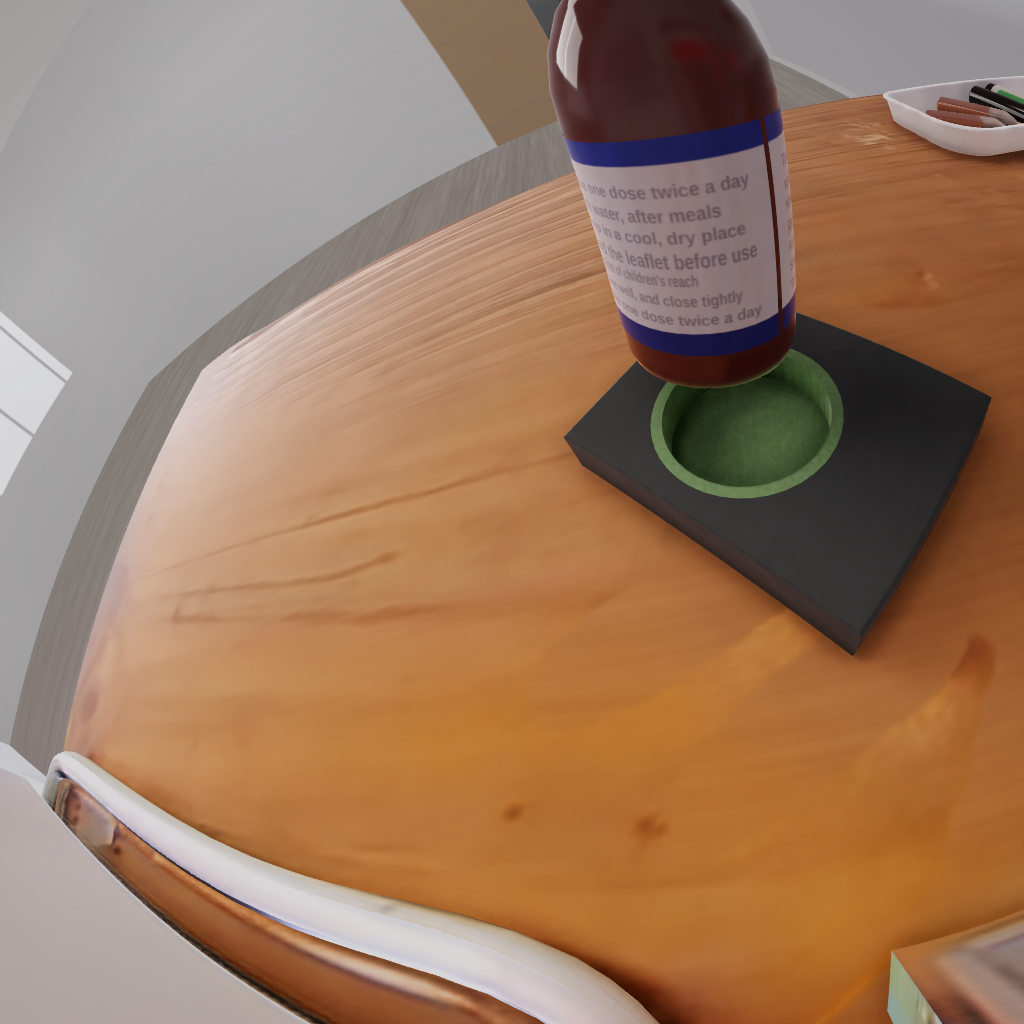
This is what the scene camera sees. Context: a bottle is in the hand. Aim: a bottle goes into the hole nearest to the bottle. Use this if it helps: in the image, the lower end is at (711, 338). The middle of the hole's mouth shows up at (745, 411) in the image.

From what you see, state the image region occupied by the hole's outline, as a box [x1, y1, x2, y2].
[661, 350, 831, 486]
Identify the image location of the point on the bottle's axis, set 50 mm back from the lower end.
(680, 157)
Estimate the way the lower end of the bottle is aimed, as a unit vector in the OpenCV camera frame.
[0.34, 0.57, 0.74]
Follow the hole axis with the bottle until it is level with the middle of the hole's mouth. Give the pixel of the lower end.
(723, 384)
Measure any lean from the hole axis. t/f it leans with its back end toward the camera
false
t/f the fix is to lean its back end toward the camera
true
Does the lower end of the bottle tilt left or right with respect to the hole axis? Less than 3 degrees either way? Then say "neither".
Left
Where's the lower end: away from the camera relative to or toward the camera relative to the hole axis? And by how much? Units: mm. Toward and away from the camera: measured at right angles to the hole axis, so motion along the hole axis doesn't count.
Away, 11.5 mm
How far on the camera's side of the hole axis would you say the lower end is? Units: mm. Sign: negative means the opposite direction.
-11.5
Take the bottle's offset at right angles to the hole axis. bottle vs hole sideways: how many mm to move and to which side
4.4 mm, right
